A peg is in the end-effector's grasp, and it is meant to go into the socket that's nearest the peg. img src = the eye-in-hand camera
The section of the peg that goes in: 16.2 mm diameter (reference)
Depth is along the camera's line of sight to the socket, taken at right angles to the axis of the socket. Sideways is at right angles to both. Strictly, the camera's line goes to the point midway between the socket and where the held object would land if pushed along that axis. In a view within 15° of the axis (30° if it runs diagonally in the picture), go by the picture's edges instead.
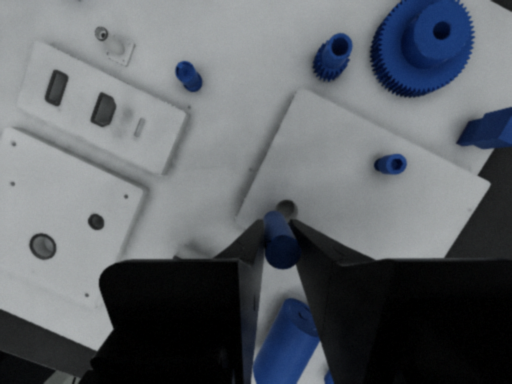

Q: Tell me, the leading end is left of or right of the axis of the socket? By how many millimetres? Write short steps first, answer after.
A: Leading end at x=273, y=221, socket at x=286, y=211
Gap along the axis ≈ 1.9 mm
Pushed straight in, it lands at x=273, y=220
Its miss has a component of 15.5 px left
Scale that way ≈ 1.38 px/mm
Offset = 15.5 / 1.38 = 11.2 mm
So: left, 11.2 mm

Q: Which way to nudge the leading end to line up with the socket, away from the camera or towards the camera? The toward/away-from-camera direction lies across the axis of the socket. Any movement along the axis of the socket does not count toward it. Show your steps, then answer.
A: Leading end at x=273, y=221, socket at x=286, y=211
Gap along the axis ≈ 1.9 mm
Pushed straight in, it lands at x=273, y=220
Its miss has a component of 3.2 px away from the camera
Scale that way ≈ 1.35 px/mm
Offset = 3.2 / 1.35 = 2.4 mm
So: towards

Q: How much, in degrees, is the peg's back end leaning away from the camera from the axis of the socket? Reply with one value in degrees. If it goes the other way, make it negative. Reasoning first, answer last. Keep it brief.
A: Leading end at x=273, y=221
50 mm back along its center line: x=284, y=252
If it were straight, that would be at x=282, y=252
The difference has a component of 1.2 px away from the camera
At about 2.16 px/mm, that's 1.2 / 2.16 = 0.6 mm
Its back end leans asin(0.6 / 50) = 1° that way, so its leading end points towards the camera
So: 1

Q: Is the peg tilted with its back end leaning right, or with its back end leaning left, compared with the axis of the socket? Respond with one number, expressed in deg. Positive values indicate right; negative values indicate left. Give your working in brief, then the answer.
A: Leading end at x=273, y=221
50 mm back along its center line: x=284, y=252
If it were straight, that would be at x=282, y=252
The difference has a component of 1.5 px right
At about 2.25 px/mm, that's 1.5 / 2.25 = 0.7 mm
Its back end leans asin(0.7 / 50) = 1° that way, so its leading end points left
So: 1

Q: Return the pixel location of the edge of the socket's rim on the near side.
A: x=281, y=200

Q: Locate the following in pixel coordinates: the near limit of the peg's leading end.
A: x=269, y=211

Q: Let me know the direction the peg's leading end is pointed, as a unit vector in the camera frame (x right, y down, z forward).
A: [0.00, -0.12, 0.99]

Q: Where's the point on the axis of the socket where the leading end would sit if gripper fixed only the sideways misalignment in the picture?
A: x=286, y=212
